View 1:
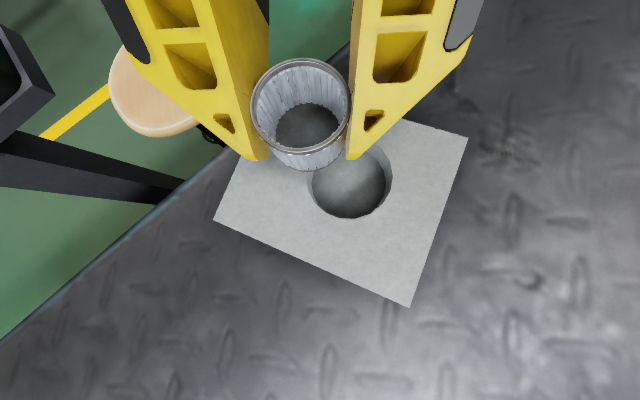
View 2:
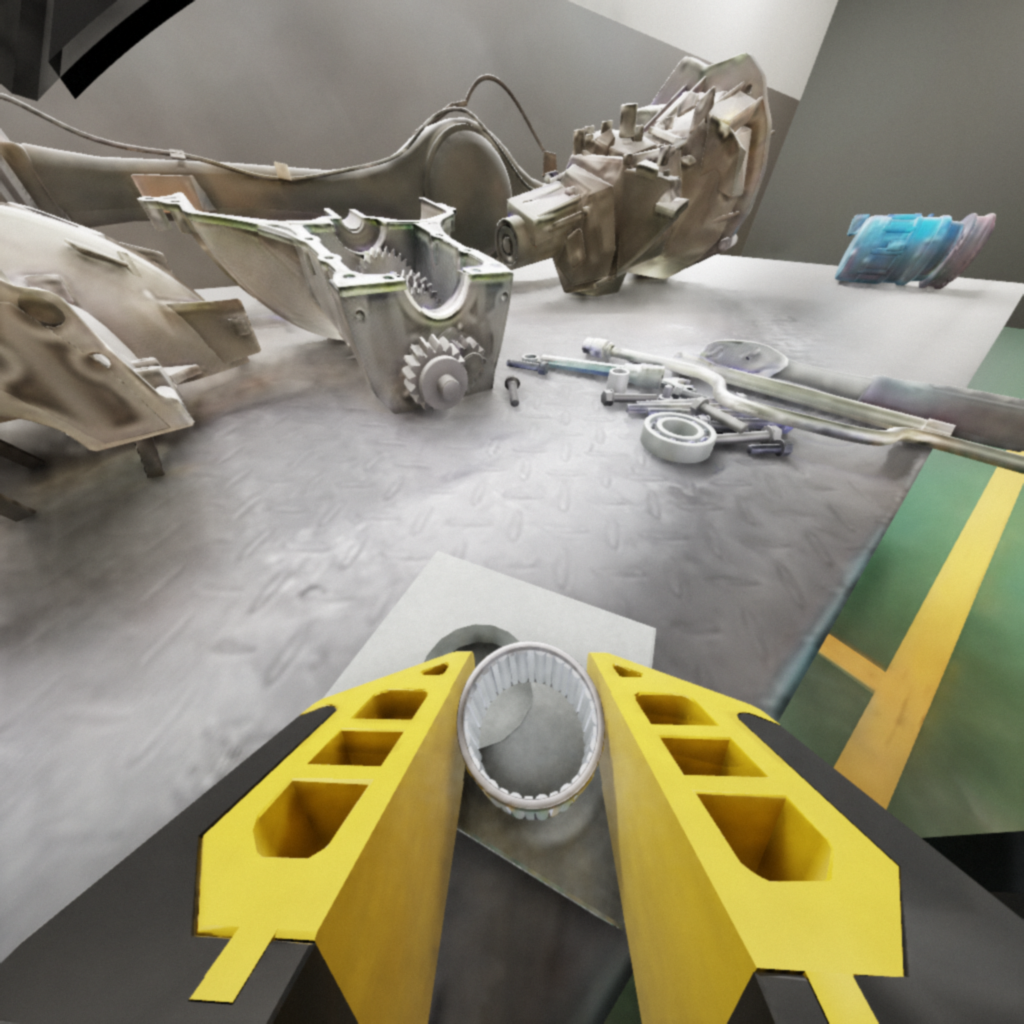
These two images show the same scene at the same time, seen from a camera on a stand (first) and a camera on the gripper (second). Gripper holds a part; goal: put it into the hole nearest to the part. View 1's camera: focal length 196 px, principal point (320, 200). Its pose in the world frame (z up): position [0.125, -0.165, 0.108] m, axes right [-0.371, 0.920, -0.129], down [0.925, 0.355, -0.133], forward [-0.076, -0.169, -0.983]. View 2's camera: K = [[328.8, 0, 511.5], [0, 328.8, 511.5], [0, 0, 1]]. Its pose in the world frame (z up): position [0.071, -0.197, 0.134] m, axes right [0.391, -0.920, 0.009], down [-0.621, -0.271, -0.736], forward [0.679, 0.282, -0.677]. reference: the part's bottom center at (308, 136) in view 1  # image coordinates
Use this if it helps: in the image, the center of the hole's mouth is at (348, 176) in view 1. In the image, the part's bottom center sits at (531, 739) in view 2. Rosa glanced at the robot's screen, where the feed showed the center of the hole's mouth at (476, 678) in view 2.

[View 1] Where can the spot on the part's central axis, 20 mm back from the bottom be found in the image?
(301, 107)
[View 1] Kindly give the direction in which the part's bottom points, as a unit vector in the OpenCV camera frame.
[0.06, 0.13, 0.99]
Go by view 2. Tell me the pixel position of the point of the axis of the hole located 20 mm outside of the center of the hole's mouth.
(471, 649)
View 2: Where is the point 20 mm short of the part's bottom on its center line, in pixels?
(529, 715)
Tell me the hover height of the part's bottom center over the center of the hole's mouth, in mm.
5 mm
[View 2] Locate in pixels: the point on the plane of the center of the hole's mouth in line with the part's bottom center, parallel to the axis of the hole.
(530, 743)
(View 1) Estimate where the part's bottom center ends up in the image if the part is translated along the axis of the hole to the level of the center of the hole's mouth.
(310, 140)
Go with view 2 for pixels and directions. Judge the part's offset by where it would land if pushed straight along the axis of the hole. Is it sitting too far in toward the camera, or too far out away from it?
Too far in toward the camera
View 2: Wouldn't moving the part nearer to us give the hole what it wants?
No
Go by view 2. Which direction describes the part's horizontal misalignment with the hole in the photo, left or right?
Right
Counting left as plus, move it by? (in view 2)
15 mm
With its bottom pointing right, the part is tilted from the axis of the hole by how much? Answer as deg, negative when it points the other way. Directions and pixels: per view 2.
3.9
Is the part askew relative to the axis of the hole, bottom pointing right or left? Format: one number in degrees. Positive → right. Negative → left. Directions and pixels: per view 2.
3.9
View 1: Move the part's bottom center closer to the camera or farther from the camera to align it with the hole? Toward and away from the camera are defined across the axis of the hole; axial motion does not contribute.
closer
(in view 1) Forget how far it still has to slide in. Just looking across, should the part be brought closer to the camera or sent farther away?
closer
